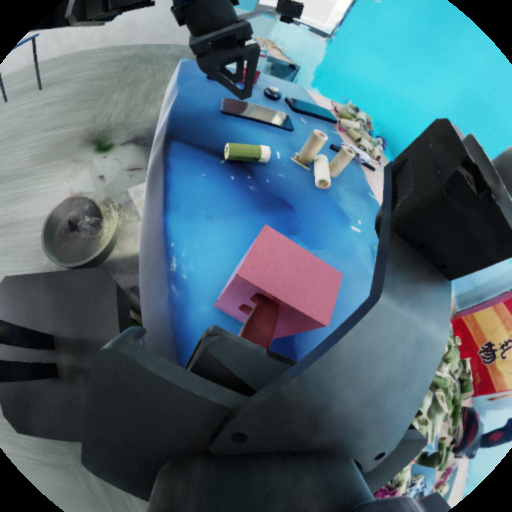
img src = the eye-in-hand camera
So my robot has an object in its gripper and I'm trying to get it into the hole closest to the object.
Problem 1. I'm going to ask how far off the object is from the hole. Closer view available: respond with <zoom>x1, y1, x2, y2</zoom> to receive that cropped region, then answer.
<zoom>220, 240, 320, 340</zoom>
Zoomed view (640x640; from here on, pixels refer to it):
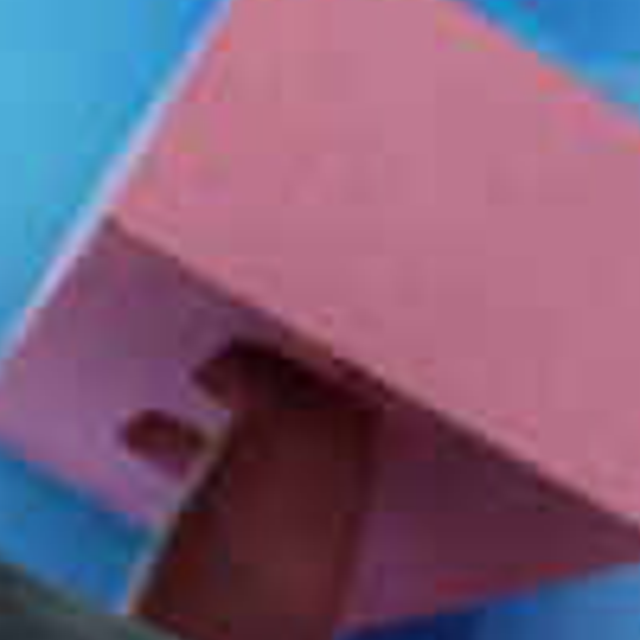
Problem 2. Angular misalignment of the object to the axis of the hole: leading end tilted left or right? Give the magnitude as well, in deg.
Left, 3°
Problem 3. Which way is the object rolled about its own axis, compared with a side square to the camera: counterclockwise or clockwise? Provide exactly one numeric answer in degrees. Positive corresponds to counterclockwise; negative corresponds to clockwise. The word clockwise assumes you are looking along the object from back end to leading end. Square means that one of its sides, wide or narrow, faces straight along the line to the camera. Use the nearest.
-12
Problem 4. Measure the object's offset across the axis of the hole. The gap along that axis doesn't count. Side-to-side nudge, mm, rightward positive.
-1.8 mm
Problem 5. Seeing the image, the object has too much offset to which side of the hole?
The right
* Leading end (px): [298, 445]
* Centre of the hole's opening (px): [298, 407]
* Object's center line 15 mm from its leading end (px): [248, 569]
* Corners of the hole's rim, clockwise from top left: [181, 381], [244, 329], [427, 434], [344, 473]
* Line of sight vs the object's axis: 70°
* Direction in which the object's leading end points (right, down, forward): [0.37, -0.77, 0.53]
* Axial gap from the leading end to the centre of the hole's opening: 3.0 mm
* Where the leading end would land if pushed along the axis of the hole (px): [309, 421]
